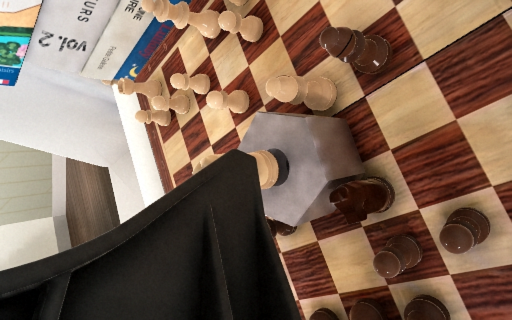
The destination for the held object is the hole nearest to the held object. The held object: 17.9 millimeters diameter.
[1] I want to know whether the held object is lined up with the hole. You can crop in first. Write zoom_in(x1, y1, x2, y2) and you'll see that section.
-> zoom_in(220, 120, 320, 220)
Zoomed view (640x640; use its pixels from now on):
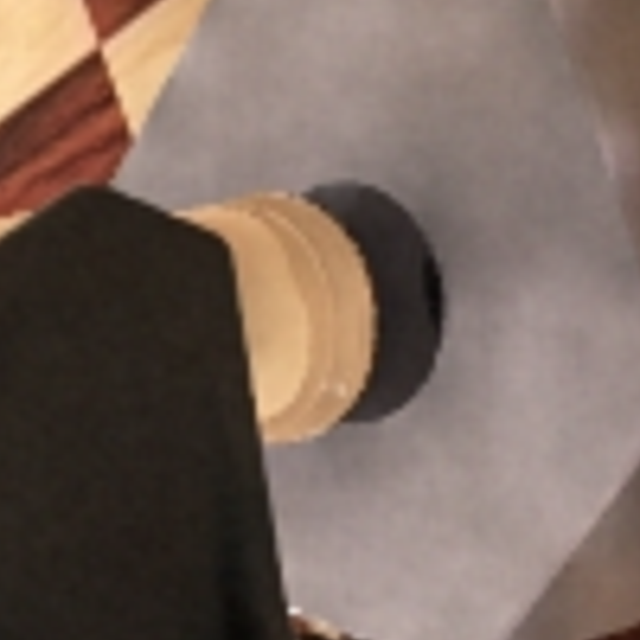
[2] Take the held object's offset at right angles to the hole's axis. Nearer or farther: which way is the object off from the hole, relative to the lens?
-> Nearer
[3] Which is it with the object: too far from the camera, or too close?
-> Too close to the camera, 2 mm.
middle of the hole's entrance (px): (346, 302)
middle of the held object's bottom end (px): (285, 316)
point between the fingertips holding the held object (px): (70, 264)
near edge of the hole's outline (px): (443, 289)
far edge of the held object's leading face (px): (199, 328)
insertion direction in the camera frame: [0.68, -0.07, 0.73]
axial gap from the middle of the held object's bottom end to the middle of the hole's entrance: 9 mm
